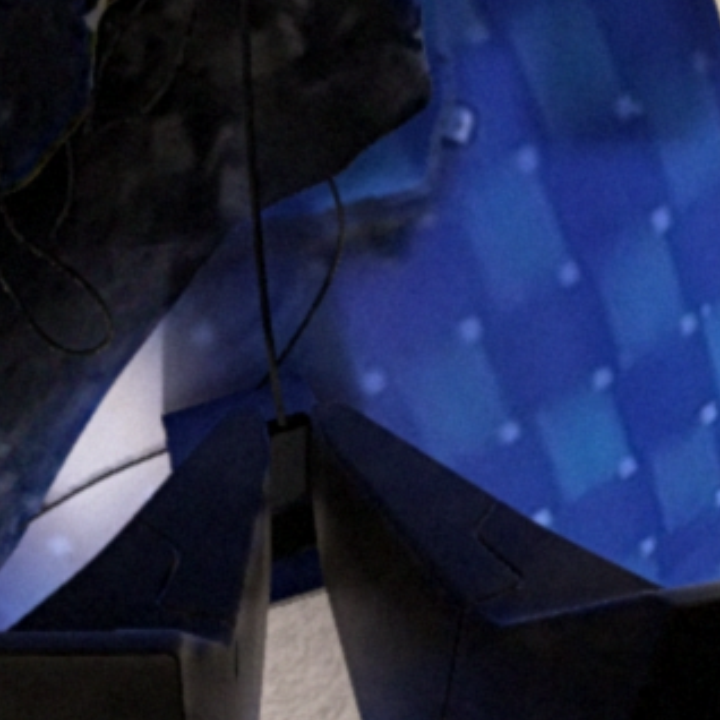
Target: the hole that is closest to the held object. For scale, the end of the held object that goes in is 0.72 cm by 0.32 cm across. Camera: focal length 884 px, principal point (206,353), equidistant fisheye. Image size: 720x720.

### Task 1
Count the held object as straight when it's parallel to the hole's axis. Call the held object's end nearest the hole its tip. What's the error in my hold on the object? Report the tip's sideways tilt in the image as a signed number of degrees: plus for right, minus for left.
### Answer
-13°
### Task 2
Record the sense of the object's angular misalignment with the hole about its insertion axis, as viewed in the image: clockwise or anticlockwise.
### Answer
anticlockwise
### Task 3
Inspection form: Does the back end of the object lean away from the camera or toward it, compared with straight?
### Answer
The back end leans 4° toward the camera.
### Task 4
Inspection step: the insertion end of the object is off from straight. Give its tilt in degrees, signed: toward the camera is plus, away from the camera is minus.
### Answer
-4°
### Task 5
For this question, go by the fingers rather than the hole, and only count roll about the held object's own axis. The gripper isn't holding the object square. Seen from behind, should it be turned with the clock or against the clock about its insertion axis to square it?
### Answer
It should be turned with the clock.
